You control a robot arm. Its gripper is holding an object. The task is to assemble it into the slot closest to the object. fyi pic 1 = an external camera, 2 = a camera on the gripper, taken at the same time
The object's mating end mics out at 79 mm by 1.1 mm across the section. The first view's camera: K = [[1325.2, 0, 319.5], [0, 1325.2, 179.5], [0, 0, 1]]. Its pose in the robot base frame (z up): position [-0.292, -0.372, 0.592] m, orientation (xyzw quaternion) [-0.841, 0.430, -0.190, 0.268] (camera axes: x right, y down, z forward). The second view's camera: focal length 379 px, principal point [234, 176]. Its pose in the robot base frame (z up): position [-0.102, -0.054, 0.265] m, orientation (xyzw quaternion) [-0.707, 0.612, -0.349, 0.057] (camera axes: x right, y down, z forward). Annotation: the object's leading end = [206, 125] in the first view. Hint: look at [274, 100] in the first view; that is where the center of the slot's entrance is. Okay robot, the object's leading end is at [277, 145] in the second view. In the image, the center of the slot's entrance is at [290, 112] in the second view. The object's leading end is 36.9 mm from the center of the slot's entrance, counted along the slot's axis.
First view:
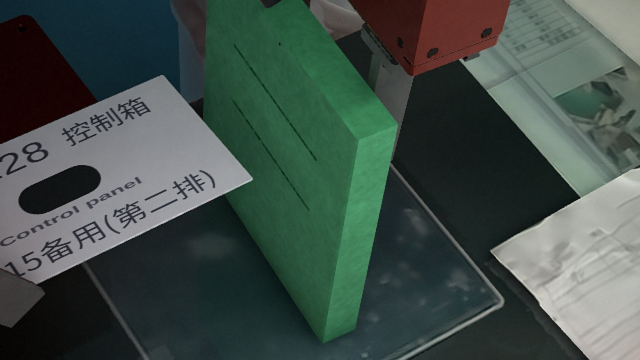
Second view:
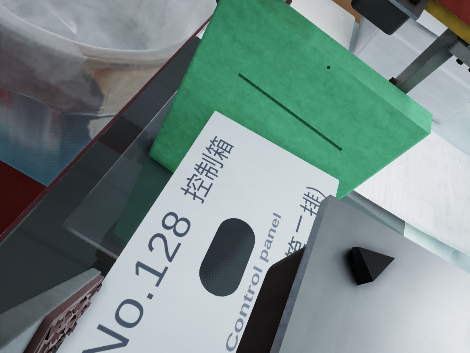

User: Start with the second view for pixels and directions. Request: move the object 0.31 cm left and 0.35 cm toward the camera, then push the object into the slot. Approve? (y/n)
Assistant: No. That move goes the wrong way. Tilt the object's tail end 4° left, pivoting on its leading end. Twist it 5° clockwise, as seen from its tail end. Move the object 0.31 cm left and 0.35 cm away from the camera. Then slide it straight in.
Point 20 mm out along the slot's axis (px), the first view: [236, 114]
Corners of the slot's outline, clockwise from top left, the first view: [234, 43], [316, 158], [316, 161], [234, 46]
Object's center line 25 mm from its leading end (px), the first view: [159, 146]
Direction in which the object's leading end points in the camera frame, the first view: [0.82, -0.41, 0.40]
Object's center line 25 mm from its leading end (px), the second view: [264, 177]
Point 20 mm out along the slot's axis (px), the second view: [280, 130]
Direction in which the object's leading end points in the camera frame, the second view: [0.35, -0.68, 0.64]
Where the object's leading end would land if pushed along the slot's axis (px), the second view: [297, 110]
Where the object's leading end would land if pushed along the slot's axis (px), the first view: [277, 98]
